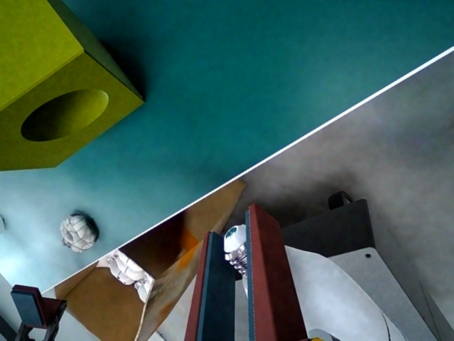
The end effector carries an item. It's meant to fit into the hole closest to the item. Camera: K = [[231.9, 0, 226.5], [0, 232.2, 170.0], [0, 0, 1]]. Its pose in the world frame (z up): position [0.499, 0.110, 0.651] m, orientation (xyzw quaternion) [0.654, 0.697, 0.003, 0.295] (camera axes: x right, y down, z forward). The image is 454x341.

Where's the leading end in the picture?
(230, 232)
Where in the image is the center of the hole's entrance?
(69, 116)
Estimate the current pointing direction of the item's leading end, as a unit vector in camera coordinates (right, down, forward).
[-0.67, -0.72, -0.19]
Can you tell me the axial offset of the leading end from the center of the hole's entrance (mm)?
98.3
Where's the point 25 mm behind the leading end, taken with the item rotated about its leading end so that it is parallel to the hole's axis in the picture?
(256, 267)
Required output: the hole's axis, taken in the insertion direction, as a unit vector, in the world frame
[-0.78, -0.62, 0.00]
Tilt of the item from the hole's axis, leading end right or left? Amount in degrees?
7.8 deg left
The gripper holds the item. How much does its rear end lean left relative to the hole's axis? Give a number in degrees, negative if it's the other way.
-7.8
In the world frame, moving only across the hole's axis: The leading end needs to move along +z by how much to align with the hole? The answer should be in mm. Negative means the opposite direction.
16.4
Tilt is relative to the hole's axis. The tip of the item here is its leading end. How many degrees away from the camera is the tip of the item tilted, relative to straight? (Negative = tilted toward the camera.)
-4.3°
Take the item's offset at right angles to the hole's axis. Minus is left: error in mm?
28.8 mm
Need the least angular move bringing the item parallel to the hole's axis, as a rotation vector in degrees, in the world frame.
[5, -7, -2]
